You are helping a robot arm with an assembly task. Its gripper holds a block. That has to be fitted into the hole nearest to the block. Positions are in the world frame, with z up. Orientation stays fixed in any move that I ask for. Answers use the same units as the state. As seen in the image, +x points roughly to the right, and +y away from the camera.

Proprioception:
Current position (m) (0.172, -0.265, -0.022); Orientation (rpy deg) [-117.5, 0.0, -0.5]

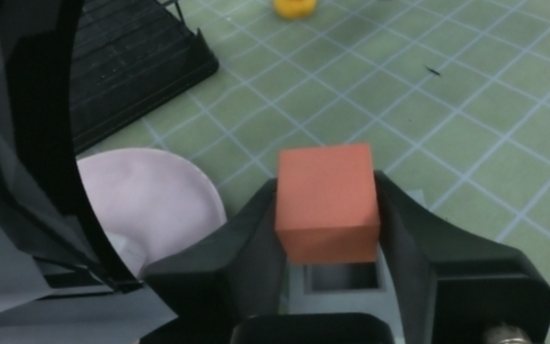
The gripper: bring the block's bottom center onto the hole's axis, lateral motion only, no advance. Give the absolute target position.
(0.175, -0.269, -0.022)
